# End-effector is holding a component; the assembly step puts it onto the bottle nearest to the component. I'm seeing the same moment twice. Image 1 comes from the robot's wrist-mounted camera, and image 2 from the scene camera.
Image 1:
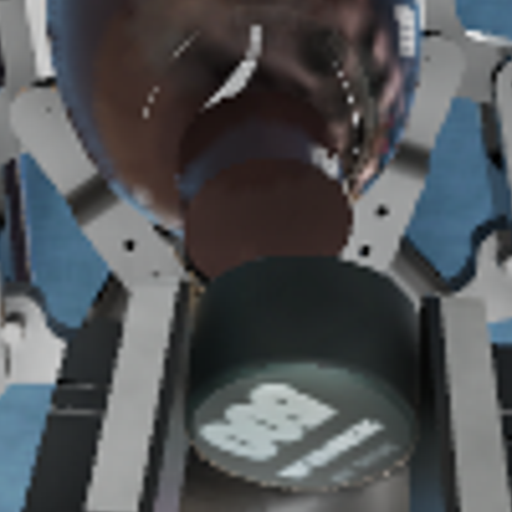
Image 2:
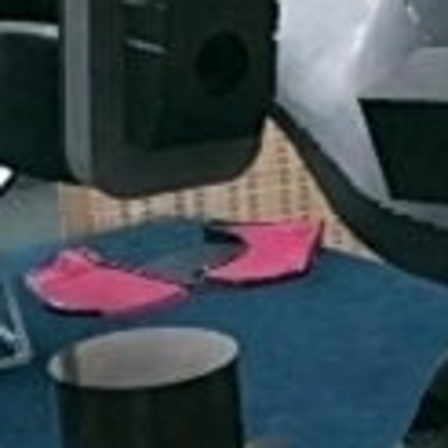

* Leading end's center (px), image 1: x=305, y=324
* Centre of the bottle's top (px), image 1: x=268, y=228
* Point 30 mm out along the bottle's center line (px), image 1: x=294, y=378
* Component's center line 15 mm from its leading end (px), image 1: x=300, y=428
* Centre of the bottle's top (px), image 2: x=143, y=354
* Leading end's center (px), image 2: x=85, y=165
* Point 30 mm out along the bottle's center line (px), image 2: x=116, y=118
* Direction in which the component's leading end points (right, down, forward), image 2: [-0.17, 0.95, 0.27]
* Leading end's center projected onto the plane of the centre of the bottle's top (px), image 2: x=108, y=359
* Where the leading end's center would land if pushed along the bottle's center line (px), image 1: x=282, y=204
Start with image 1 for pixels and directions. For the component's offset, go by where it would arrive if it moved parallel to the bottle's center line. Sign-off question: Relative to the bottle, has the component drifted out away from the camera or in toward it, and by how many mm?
In toward the camera, 4 mm
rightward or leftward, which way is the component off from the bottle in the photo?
rightward
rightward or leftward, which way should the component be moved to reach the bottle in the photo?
leftward
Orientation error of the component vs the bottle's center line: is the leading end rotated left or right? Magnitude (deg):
Right, 11°
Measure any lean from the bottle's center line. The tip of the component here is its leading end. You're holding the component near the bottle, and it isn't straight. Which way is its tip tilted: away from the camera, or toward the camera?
toward
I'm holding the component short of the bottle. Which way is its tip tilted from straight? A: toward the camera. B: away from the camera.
A
